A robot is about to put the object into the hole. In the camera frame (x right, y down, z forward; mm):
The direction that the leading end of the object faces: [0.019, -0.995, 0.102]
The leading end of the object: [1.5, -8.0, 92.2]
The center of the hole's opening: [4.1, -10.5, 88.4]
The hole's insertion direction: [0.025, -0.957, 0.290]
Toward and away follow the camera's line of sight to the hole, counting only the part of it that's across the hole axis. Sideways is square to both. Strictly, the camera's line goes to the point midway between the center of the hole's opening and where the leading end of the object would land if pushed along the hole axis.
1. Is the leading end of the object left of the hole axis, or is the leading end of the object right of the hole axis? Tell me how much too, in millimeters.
Left, 2.6 mm
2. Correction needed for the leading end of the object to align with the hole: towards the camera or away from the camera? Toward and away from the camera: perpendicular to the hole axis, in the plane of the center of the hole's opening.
Towards
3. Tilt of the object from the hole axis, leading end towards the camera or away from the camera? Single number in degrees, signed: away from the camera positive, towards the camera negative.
-11
